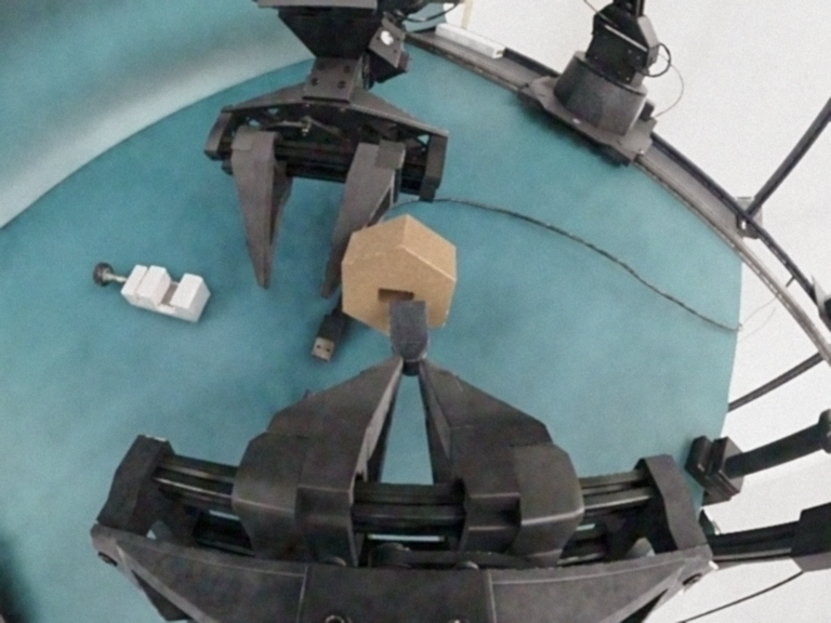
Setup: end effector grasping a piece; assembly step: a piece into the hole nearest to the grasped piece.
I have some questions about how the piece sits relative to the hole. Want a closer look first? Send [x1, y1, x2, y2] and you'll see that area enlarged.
[330, 240, 490, 400]
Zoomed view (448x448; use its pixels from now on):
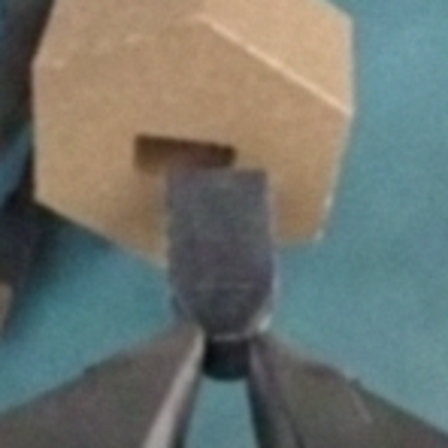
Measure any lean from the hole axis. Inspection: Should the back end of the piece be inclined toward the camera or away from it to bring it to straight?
The back end should be inclined 12° toward the camera.
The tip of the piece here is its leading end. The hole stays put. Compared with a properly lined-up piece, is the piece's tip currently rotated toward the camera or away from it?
The tip is rotated 12° toward the camera.
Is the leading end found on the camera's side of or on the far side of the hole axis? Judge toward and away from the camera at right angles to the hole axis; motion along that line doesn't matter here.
camera's side
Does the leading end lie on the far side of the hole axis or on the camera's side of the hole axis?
camera's side
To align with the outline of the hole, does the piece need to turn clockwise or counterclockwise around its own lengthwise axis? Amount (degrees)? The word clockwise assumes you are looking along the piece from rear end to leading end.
2 degrees clockwise
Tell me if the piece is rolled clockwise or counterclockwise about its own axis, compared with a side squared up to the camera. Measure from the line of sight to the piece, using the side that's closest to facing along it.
clockwise
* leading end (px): (215, 182)
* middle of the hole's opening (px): (184, 159)
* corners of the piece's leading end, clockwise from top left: (164, 167), (269, 166), (263, 196), (163, 197)
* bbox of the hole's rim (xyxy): [131, 132, 238, 186]
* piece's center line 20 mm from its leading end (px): (221, 288)
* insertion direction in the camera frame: [0.06, -0.71, 0.70]
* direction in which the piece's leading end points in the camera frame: [-0.06, -0.85, 0.53]
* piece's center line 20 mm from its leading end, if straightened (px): (205, 272)
